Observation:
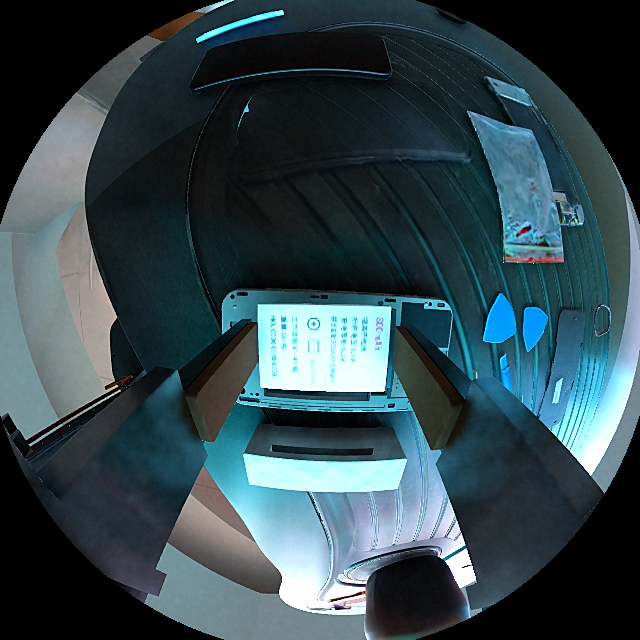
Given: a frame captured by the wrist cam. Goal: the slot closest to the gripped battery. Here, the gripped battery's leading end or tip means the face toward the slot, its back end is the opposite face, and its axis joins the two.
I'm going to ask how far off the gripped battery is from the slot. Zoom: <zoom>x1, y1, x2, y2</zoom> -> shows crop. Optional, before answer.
<zoom>240, 280, 540, 580</zoom>
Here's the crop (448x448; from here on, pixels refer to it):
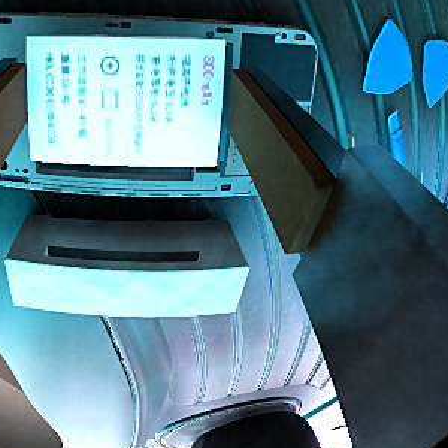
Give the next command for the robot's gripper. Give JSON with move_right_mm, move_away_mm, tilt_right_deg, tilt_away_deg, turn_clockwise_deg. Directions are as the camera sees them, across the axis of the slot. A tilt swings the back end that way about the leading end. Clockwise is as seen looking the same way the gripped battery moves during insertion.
{"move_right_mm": 0.4, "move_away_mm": 7.5, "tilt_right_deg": 1, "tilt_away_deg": -1, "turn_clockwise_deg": -1}
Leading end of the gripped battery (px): [126, 162]
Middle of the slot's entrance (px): [123, 256]
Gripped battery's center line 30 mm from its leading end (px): [128, 48]
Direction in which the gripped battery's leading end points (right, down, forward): [-0.02, 0.99, 0.13]
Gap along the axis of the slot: 39.2 mm
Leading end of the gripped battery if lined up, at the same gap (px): [128, 151]
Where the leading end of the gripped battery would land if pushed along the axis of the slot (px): [121, 271]
